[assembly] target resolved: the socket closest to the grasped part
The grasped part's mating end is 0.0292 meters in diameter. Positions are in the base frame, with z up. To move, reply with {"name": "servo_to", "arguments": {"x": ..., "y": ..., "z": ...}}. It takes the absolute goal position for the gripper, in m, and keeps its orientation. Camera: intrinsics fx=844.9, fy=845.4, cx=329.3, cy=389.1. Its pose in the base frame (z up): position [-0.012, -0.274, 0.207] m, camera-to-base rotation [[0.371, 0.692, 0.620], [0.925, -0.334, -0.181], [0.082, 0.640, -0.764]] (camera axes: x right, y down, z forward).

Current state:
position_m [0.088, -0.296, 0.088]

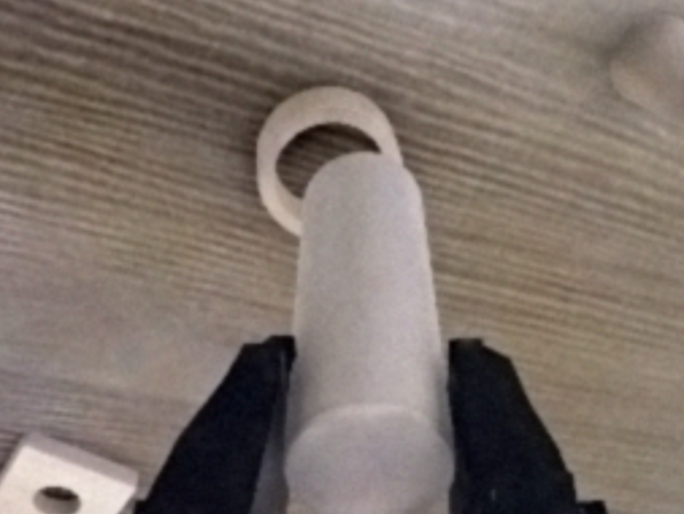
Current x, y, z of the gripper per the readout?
[0.088, -0.296, 0.088]
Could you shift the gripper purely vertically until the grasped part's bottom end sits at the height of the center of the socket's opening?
{"name": "servo_to", "arguments": {"x": 0.088, "y": -0.296, "z": 0.058}}
